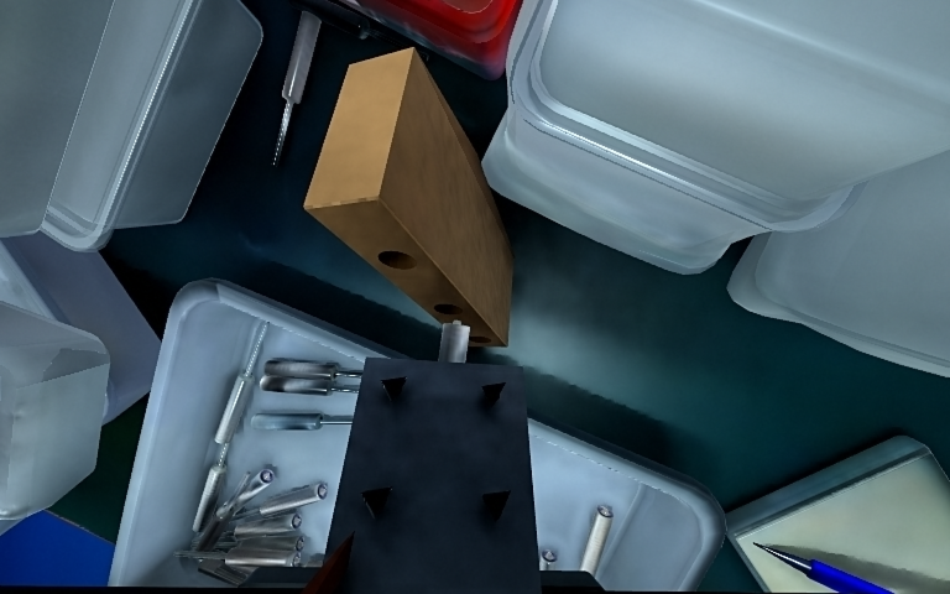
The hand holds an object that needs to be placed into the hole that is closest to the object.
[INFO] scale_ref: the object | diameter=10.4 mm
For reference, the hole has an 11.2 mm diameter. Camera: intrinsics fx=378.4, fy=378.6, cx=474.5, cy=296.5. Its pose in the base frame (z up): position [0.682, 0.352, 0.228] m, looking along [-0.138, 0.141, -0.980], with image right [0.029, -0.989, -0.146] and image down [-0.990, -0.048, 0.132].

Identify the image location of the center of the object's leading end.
[457, 320]

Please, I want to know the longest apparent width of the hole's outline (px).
29

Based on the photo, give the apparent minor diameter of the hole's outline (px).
10

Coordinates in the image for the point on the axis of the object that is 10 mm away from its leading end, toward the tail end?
[453, 345]

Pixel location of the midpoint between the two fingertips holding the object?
[427, 533]

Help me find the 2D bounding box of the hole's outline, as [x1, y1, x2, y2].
[433, 304, 462, 314]

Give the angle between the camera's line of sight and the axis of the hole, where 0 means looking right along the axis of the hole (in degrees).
70

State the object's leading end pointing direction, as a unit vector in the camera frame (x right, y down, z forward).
[0.13, -0.98, 0.13]

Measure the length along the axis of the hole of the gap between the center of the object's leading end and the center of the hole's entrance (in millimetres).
2.4

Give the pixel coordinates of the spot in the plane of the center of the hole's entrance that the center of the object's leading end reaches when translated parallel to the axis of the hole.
[458, 314]

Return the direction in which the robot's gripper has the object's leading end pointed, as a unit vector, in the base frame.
[0.96, -0.06, -0.28]

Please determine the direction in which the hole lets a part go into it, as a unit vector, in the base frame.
[0.86, 0.00, -0.51]

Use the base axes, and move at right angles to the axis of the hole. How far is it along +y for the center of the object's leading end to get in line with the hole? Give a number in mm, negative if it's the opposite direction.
3.1

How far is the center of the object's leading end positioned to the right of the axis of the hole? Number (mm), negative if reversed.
4.0

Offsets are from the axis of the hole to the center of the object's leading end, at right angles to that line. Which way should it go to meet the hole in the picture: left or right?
Left

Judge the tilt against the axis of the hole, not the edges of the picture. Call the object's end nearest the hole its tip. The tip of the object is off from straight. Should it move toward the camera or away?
away

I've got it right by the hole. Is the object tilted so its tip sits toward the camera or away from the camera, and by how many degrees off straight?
Tip toward the camera, 15°

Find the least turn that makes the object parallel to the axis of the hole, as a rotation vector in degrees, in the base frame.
[2, 14, 3]

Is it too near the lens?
No

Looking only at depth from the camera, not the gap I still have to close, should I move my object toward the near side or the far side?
Toward the near side.
